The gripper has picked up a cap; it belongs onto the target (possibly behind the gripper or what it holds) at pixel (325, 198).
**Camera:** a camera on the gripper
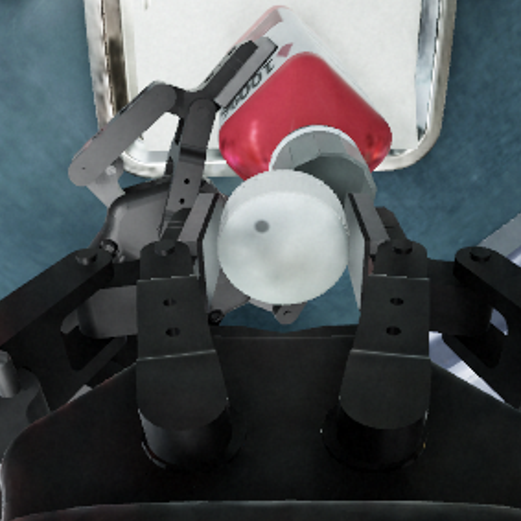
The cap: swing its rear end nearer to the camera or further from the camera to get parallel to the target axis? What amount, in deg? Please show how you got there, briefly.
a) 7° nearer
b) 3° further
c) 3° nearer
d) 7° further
Leading end at [283, 225]
10 mm back along its center line: [283, 240]
If it were straight, that would be at [286, 243]
The difference has a component of 3.3 px nearer to the camera
At about 2.51 px/mm, that's 3.3 / 2.51 = 1.3 mm
Its rear end leans asin(1.3 / 10) = 7° that way, so its leading end points further from the camera
Answer: d
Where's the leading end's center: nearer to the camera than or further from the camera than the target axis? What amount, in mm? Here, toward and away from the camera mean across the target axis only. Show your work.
Leading end at [283, 225], target at [325, 198]
Gap along the axis ≈ 3.9 mm
Pushed straight on, it lands at [282, 219]
Its miss has a component of 10.2 px further from the camera
Scale that way ≈ 2.46 px/mm
Offset = 10.2 / 2.46 = 4.1 mm
Answer: 4.1 mm further
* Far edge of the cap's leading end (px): [295, 275]
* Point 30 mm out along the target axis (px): [342, 254]
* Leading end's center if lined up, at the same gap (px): [327, 205]
